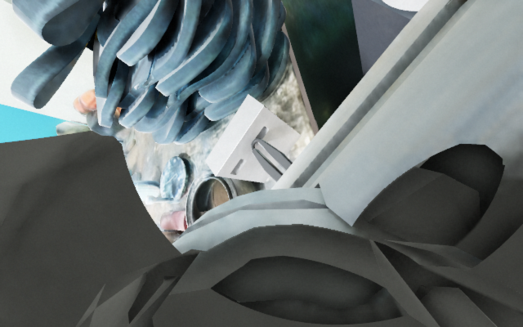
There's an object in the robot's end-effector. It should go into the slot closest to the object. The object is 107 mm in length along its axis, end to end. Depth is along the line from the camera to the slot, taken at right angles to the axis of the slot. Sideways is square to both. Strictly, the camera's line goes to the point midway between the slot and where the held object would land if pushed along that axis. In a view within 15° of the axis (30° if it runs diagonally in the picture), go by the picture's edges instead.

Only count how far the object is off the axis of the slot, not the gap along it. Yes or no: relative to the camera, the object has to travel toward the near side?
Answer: No
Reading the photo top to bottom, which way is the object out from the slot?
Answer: Toward the bottom
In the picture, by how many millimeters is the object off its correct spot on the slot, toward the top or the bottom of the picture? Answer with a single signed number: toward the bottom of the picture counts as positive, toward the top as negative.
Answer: +8.8 mm
